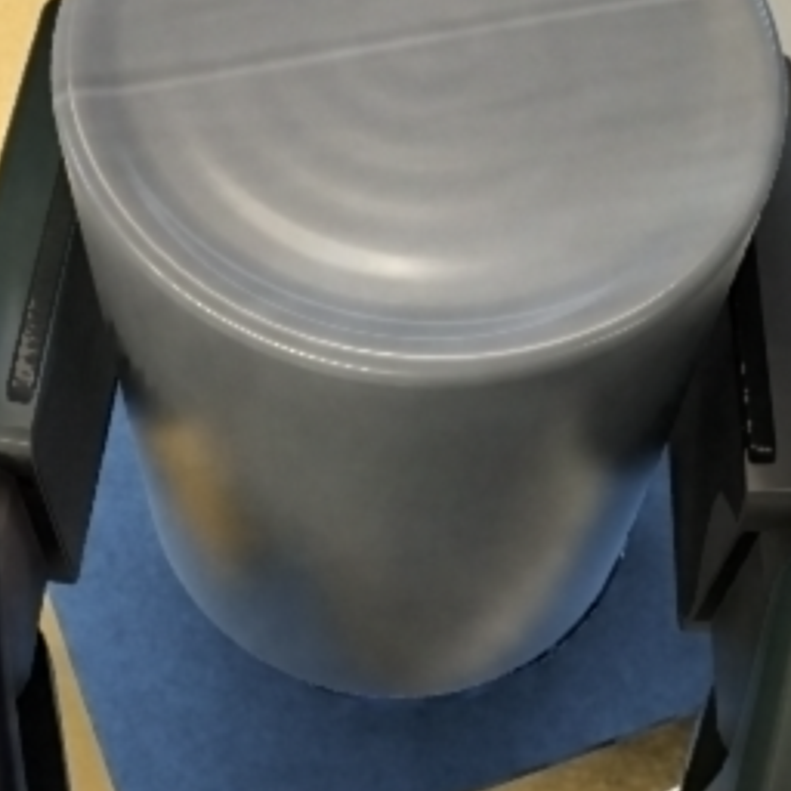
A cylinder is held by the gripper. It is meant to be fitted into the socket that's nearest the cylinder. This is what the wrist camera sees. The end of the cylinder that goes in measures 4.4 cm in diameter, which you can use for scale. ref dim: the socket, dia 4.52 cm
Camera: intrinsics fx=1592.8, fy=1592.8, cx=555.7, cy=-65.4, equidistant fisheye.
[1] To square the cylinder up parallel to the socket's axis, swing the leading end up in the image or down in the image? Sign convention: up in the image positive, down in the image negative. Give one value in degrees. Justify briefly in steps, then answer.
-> Leading end at (389, 467)
50 mm back along its center line: (420, 159)
If it were straight, that would be at (278, 400)
The difference has a component of 253.2 px up in the image
At about 15.95 px/mm, that's 253.2 / 15.95 = 15.9 mm
Its tail end leans asin(15.9 / 50) = 19° that way, so its leading end points down in the image
Final answer: +19

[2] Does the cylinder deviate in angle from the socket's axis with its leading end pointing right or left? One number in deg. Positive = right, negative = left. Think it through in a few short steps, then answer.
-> Leading end at (389, 467)
50 mm back along its center line: (420, 159)
If it were straight, that would be at (278, 400)
The difference has a component of 125.5 px right
At about 16.14 px/mm, that's 125.5 / 16.14 = 7.8 mm
Its tail end leans asin(7.8 / 50) = 9° that way, so its leading end points left
Final answer: -9

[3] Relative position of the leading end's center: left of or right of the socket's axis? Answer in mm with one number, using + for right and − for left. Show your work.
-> Leading end at (389, 467), socket at (399, 473)
Gap along the axis ≈ 9.4 mm
Pushed straight in, it lands at (402, 475)
Its miss has a component of 2.1 px right
Scale that way ≈ 10.43 px/mm
Offset = 2.1 / 10.43 = 0.2 mm
Final answer: +0.2

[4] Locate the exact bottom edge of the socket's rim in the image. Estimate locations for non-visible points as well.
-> (396, 707)

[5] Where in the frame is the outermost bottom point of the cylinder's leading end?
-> (388, 701)

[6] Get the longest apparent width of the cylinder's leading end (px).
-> 482 px

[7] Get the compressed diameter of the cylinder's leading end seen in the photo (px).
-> 435 px

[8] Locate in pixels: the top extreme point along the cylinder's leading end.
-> (391, 259)

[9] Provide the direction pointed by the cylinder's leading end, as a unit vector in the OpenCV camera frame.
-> [-0.13, 0.67, 0.73]

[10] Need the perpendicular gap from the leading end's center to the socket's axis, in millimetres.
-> 0.2 mm

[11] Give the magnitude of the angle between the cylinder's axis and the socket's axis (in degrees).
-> 21°
